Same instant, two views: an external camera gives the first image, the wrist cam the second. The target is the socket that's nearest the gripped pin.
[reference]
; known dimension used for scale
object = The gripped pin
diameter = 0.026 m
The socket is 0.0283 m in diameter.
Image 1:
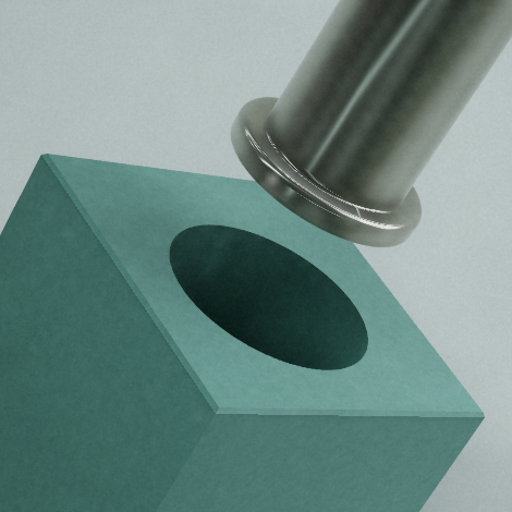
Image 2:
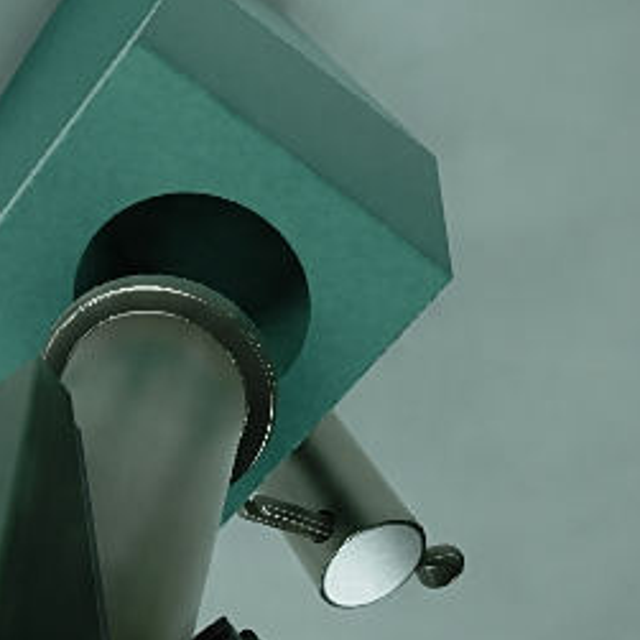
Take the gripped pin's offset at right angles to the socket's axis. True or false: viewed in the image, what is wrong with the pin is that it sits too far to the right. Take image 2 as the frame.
False
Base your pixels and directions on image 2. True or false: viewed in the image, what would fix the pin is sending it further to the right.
True
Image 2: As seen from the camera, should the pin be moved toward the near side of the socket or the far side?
near
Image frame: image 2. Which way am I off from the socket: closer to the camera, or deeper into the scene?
Deeper into the scene.
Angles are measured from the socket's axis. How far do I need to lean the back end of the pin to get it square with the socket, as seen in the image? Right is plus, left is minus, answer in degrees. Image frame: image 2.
1.7°
